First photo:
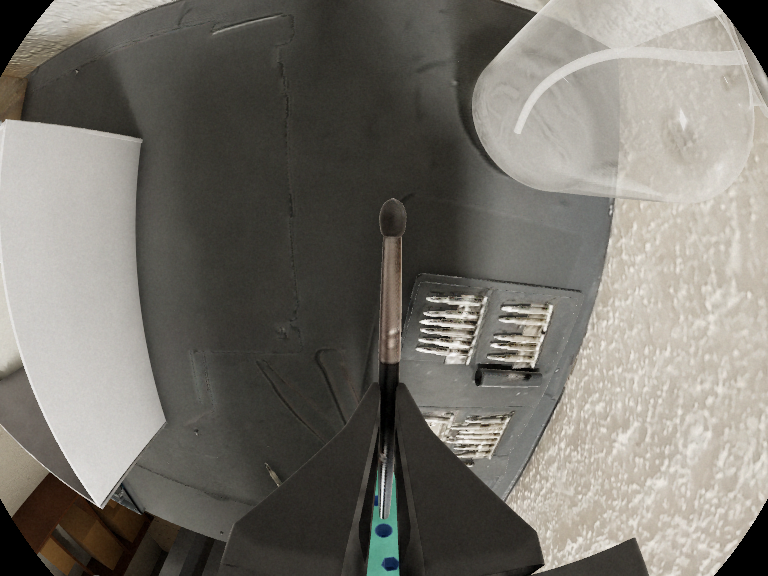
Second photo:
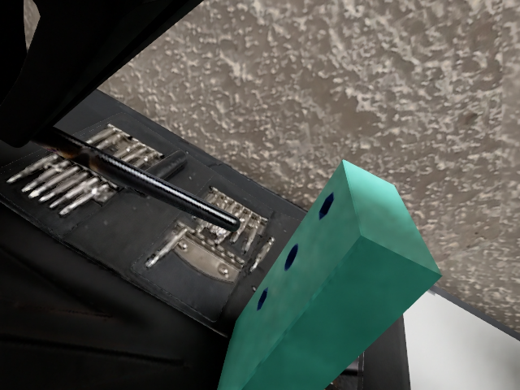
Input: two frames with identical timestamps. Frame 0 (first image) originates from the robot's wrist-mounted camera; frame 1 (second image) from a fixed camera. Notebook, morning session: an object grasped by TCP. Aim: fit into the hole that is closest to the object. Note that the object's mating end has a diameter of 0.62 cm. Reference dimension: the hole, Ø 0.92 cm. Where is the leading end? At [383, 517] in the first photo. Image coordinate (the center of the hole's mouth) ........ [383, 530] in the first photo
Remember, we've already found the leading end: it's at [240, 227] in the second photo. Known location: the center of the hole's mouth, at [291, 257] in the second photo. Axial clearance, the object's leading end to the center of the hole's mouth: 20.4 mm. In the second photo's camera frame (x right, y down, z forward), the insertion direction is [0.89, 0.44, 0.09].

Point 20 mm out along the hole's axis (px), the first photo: [384, 513]
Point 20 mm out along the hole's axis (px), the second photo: [238, 232]
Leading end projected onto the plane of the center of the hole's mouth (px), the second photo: [294, 253]
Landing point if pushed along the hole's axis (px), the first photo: [383, 533]
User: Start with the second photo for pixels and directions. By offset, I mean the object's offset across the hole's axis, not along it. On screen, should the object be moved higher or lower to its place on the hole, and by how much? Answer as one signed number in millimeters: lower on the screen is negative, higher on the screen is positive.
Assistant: -2 mm
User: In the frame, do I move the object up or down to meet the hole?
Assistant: down
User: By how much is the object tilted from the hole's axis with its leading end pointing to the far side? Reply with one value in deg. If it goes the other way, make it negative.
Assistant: -1
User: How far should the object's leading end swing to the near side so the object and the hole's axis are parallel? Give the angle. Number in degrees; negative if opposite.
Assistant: -1
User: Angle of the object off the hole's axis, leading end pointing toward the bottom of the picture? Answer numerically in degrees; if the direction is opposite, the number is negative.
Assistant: 0
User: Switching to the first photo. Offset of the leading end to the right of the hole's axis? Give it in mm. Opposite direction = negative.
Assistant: 0
